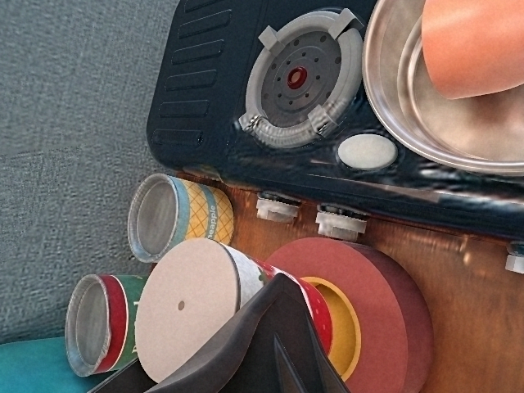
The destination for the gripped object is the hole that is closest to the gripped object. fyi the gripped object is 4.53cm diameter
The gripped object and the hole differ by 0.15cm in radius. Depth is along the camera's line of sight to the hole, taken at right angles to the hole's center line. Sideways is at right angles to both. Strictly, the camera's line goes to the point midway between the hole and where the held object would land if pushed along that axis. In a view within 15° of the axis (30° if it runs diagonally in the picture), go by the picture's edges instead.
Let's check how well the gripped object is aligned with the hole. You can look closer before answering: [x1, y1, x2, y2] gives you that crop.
[120, 73, 440, 393]
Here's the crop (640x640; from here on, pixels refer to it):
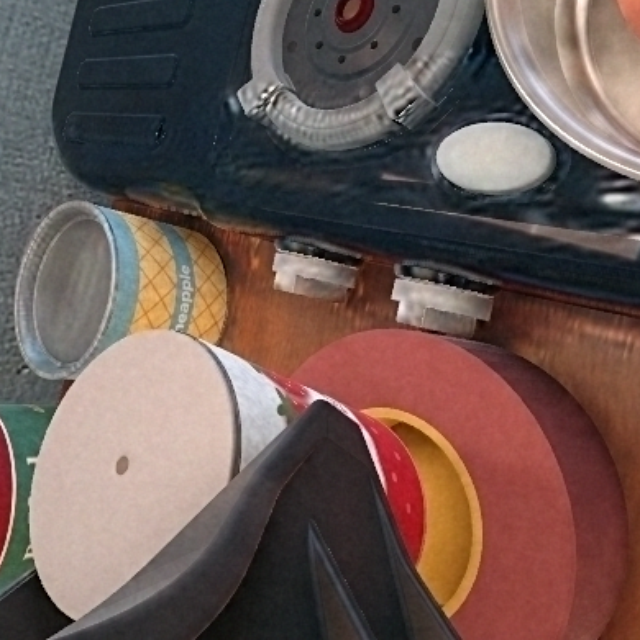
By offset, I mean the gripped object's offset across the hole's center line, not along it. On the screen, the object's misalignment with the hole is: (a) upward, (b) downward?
(a) upward
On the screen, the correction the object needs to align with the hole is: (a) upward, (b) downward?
(b) downward
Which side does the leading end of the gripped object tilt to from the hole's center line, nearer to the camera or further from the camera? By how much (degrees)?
7° further
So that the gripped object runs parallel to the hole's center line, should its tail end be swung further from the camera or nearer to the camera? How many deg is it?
7° further
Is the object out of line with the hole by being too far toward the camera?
Yes
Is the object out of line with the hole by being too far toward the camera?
Yes
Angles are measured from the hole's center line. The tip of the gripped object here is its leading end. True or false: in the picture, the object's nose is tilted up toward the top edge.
False
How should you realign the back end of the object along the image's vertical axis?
Tilt it down
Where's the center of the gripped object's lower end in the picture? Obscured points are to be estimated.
(332, 515)
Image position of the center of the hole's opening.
(382, 516)
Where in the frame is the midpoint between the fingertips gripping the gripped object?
(229, 467)
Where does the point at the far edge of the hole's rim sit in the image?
(309, 529)
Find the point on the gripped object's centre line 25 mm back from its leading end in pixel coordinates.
(263, 498)
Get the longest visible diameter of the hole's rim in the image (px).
208
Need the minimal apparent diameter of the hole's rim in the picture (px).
161
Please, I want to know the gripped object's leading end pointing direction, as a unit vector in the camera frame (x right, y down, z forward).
[0.58, 0.40, 0.71]
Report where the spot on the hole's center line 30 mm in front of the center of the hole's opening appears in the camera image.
(307, 530)
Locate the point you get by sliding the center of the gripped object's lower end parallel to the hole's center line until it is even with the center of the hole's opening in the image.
(402, 503)
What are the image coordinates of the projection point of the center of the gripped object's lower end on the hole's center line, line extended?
(311, 529)
